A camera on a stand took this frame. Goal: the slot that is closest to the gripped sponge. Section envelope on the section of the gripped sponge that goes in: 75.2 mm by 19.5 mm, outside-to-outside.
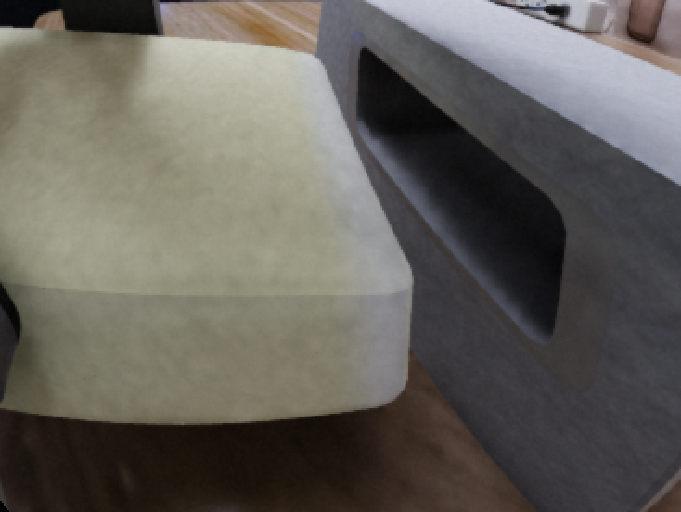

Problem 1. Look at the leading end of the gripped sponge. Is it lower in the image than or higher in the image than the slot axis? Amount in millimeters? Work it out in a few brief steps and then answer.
Leading end at (348, 171), slot at (421, 157)
Gap along the axis ≈ 14.7 mm
Pushed straight in, it lands at (430, 163)
Its miss has a component of 6.6 px down in the image
Scale that way ≈ 5.78 px/mm
Offset = 6.6 / 5.78 = 1.1 mm
Final answer: 1.1 mm lower

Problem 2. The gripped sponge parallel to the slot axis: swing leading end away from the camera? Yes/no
yes

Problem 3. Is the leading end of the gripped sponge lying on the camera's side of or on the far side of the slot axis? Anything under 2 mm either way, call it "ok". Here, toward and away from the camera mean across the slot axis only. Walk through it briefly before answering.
Leading end at (348, 171), slot at (421, 157)
Gap along the axis ≈ 14.7 mm
Pushed straight in, it lands at (430, 163)
Its miss has a component of 7.6 px towards the camera
Scale that way ≈ 2.56 px/mm
Offset = 7.6 / 2.56 = 3.0 mm
Final answer: camera's side

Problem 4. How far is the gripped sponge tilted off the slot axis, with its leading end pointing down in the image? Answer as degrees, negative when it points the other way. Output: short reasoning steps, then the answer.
Leading end at (348, 171)
50 mm back along its center line: (44, 147)
If it were straight, that would be at (35, 193)
The difference has a component of 46.2 px up in the image
At about 7.32 px/mm, that's 46.2 / 7.32 = 6.3 mm
Its rear end leans asin(6.3 / 50) = 7° that way, so its leading end points down in the image
Final answer: 7

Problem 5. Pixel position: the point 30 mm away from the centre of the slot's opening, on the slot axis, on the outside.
(250, 171)

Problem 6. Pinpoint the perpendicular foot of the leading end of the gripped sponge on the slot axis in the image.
(342, 164)
